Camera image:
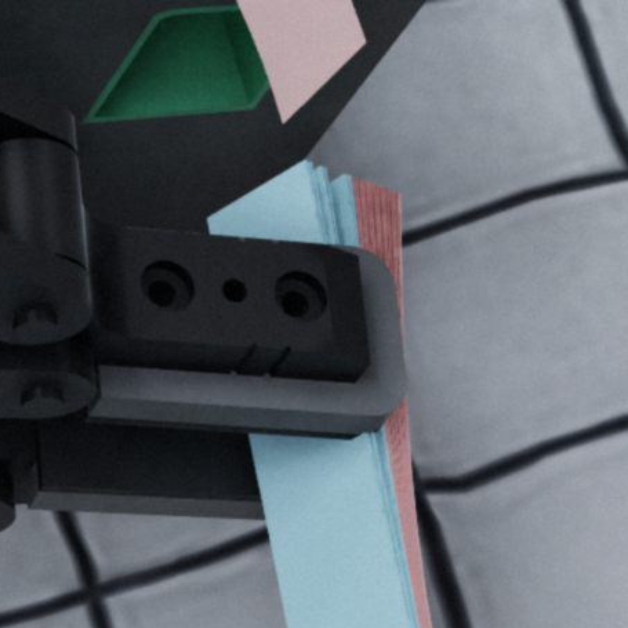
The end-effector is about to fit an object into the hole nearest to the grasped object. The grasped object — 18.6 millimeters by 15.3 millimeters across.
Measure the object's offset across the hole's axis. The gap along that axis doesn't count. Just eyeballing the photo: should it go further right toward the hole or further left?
It should go further left.

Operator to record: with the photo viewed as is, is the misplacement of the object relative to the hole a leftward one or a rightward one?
Rightward

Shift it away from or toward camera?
Toward

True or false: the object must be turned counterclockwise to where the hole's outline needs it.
True

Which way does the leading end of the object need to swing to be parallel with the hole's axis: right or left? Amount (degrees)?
9° left

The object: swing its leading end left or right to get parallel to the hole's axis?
Left

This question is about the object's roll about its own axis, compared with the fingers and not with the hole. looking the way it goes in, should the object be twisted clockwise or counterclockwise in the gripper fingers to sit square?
counterclockwise

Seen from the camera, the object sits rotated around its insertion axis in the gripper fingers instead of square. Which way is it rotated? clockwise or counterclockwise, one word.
clockwise

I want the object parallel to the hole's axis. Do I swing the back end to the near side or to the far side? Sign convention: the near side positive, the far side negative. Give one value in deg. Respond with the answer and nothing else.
-3

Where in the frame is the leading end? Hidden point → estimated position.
[303, 202]

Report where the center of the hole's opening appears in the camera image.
[206, 62]

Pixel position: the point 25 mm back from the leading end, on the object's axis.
[328, 389]

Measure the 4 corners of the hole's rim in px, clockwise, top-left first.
[164, 12], [322, 6], [246, 110], [92, 118]

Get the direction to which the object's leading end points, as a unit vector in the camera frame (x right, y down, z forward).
[-0.11, -0.91, 0.41]

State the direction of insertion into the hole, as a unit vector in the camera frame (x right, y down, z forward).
[-0.27, -0.89, 0.37]

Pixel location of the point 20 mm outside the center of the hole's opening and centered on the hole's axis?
[250, 205]

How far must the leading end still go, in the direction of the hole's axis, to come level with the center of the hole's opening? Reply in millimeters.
20.0 mm

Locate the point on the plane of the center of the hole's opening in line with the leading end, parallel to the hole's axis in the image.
[258, 60]
